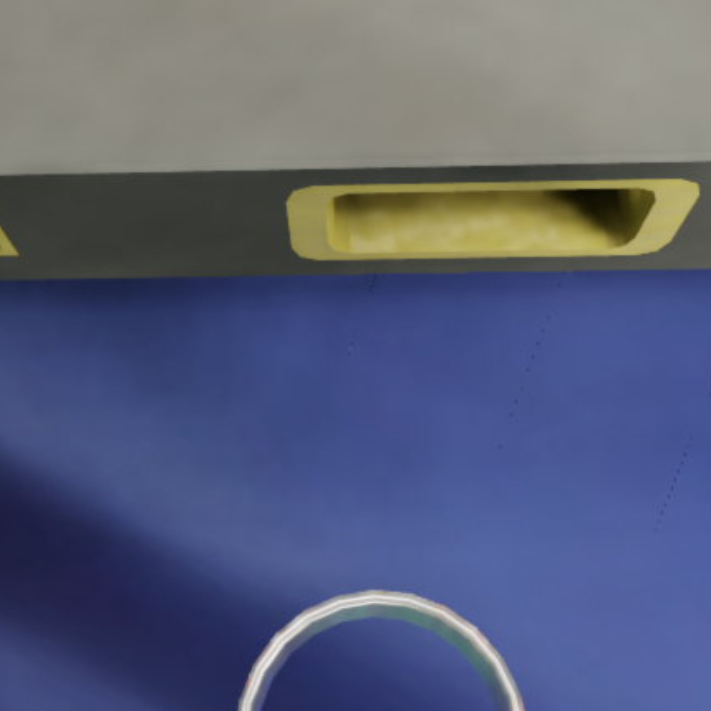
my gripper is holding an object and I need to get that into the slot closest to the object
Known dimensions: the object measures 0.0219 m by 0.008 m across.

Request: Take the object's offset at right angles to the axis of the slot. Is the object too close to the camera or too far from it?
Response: Too close
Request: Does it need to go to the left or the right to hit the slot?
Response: right
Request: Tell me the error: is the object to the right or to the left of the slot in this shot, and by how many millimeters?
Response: To the left, 10.0 millimeters
